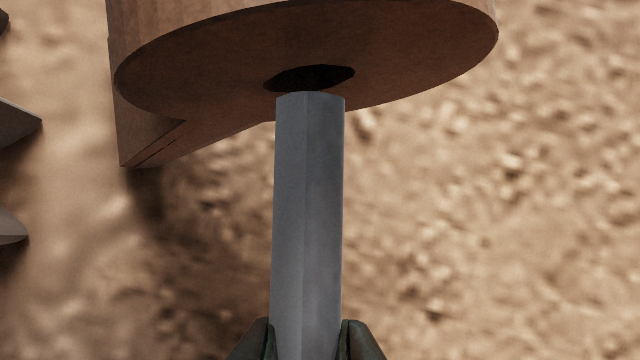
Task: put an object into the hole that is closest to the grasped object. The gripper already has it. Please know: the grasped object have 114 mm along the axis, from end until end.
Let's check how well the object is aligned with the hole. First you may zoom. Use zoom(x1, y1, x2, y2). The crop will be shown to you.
zoom(140, 0, 500, 360)
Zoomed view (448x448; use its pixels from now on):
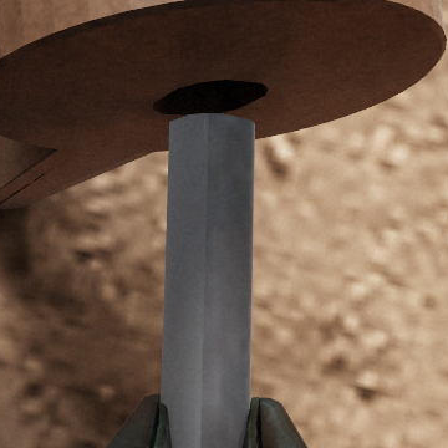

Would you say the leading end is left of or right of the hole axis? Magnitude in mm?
left, 0.2 mm

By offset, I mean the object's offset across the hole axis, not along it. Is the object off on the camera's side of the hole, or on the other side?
the other side

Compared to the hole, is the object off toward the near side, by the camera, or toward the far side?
Toward the far side, 3.3 mm.

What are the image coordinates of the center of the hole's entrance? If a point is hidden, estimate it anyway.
[210, 99]

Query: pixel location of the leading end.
[212, 124]

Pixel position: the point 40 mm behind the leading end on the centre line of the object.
[205, 407]

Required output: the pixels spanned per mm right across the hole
7.1

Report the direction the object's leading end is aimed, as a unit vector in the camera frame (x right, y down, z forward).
[0.02, -0.99, 0.11]

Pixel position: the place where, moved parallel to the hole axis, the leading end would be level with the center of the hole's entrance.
[209, 105]
